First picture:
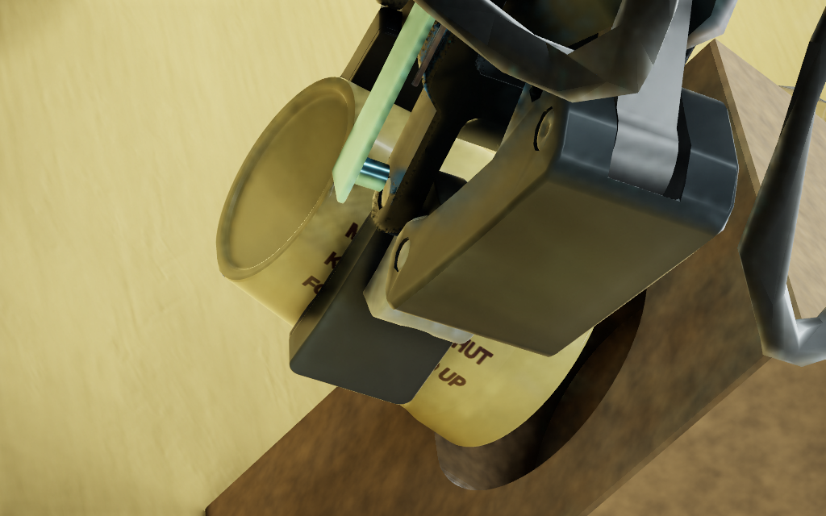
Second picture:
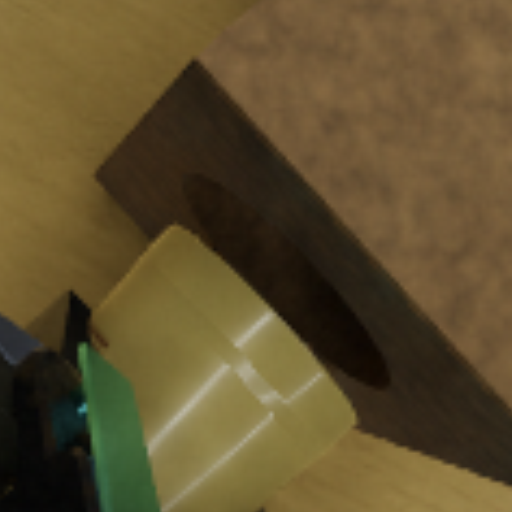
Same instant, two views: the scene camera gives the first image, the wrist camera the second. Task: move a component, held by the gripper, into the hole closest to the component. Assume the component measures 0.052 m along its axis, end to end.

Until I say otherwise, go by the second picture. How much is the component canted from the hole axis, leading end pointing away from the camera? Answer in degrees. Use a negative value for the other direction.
-3
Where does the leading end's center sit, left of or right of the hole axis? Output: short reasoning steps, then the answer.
Leading end at [261, 321], hole at [280, 281]
Gap along the axis ≈ 8.0 mm
Pushed straight in, it lands at [294, 288]
Its miss has a component of 15.1 px right
Scale that way ≈ 5.82 px/mm
Offset = 15.1 / 5.82 = 2.6 mm
Answer: Right
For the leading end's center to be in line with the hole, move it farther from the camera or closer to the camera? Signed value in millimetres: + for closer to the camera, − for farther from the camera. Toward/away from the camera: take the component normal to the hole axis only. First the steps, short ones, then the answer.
The second picture: leading end at [261, 321], hole at [280, 281]
The first picture: leading end at [522, 323], hole at [537, 354]
Let g be the gap along the axis, d the offset away from the second picture's camera, and s the offset to the right in the second picture
s ≈ 2.6 mm
In the second picture it looks 7.1 mm out along the axis: 0.98 g + 0.2 d = 7.1
In the first picture it looks -2.9 mm across the axis (down is positive): 0.96 d + 0.29 s = -2.9
Solving: g = 8.0 mm, d = -3.8 mm
Answer: -3.8
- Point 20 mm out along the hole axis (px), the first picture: [452, 298]
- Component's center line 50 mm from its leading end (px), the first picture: [288, 188]
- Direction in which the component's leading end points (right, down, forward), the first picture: [0.78, 0.45, 0.44]
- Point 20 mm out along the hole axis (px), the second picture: [198, 362]
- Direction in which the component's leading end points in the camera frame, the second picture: [0.72, -0.65, 0.24]
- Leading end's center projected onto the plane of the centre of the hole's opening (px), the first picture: [556, 345]
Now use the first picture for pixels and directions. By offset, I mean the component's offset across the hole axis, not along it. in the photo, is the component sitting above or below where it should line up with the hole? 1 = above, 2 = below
1
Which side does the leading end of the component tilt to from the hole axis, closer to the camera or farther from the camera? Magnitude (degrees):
Closer, 1 degree
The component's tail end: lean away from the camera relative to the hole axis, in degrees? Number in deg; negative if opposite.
1
